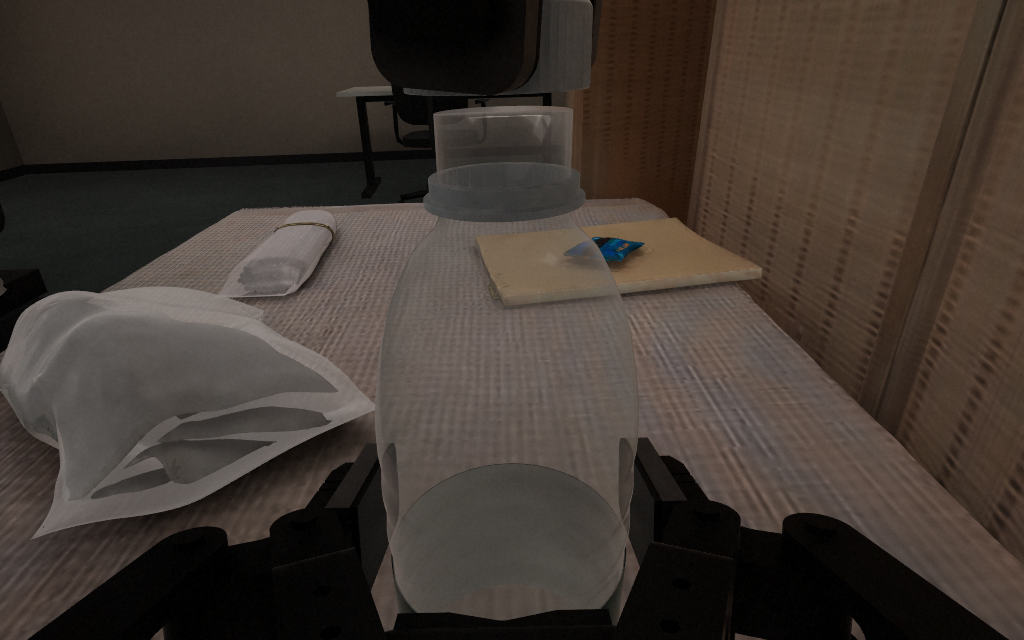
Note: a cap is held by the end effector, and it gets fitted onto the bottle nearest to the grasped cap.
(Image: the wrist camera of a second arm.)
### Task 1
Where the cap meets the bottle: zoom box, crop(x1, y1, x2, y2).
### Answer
crop(300, 0, 660, 360)
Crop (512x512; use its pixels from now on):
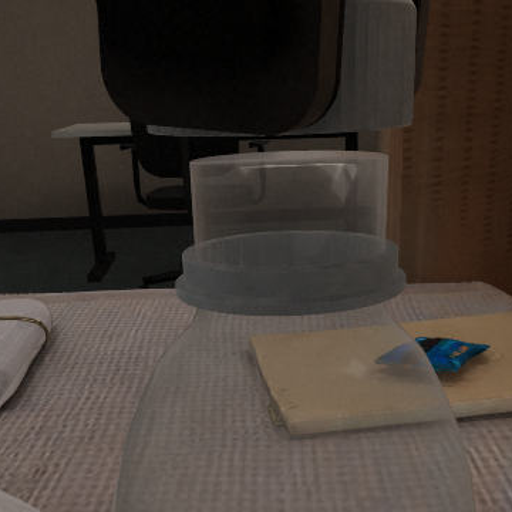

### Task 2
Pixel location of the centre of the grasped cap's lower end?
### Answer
[280, 127]

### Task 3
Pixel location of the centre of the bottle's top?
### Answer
[289, 157]

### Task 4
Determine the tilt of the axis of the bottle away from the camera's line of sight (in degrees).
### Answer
85 degrees

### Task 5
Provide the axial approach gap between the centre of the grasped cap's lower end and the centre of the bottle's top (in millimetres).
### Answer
4.2 mm

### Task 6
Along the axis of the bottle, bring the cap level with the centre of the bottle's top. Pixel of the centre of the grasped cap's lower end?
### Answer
[281, 165]

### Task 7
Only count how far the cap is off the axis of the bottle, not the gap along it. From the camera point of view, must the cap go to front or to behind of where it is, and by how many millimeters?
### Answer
To behind, 10.1 mm

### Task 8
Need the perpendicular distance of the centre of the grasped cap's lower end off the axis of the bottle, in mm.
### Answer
10.1 mm

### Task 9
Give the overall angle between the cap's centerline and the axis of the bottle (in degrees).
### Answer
0 degrees
